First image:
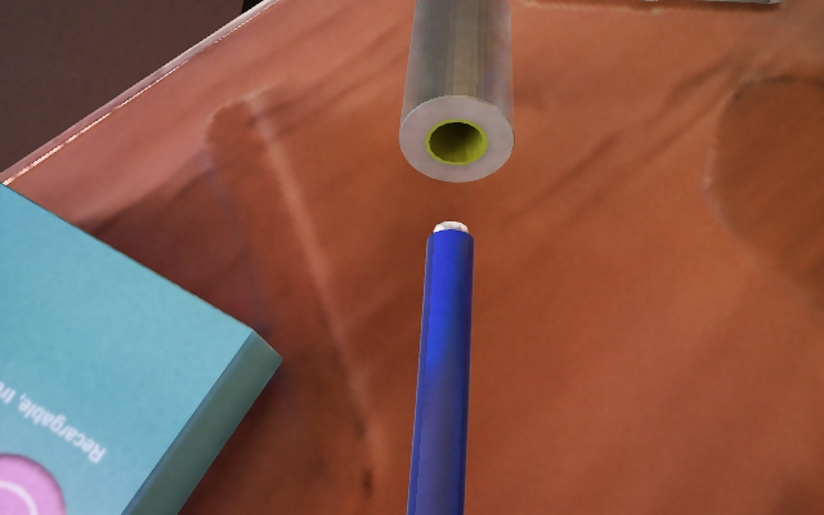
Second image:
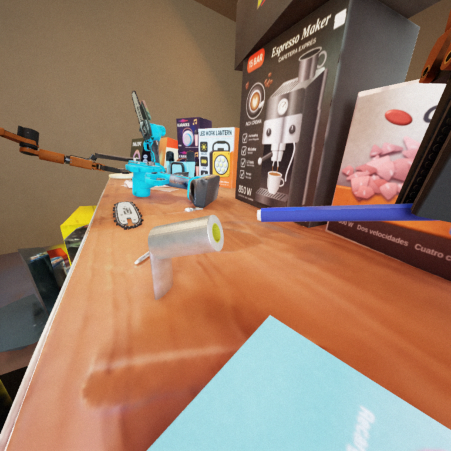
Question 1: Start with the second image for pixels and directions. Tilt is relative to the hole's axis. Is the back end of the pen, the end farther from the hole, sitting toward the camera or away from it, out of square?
Away from it

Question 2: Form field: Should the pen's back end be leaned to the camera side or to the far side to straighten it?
The back end should be leaned 2° to the camera side.

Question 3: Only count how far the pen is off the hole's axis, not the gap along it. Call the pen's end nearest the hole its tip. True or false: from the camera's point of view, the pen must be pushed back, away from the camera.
True

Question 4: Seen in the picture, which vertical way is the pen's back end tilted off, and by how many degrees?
Down, 10°

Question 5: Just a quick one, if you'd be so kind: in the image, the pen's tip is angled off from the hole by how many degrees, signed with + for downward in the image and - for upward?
-10°

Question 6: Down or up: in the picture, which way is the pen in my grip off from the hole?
up
